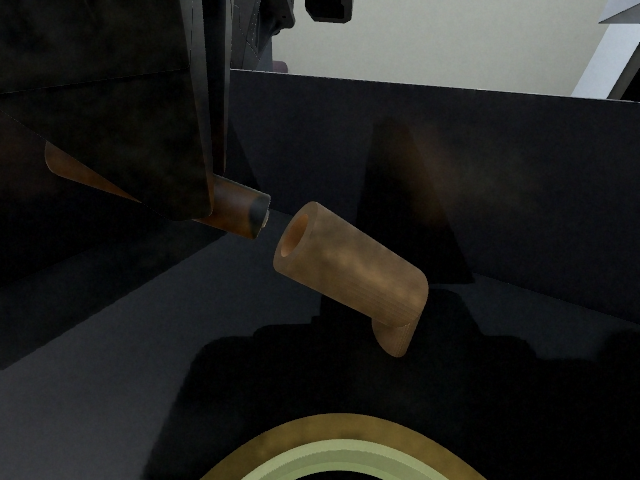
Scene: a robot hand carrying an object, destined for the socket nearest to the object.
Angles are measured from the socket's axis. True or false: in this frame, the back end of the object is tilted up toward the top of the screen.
False

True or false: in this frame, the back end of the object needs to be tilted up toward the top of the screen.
True

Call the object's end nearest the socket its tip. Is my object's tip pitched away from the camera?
No.

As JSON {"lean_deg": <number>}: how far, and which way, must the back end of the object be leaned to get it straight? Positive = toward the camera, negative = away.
{"lean_deg": 6}

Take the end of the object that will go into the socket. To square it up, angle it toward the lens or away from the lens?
Away from the lens
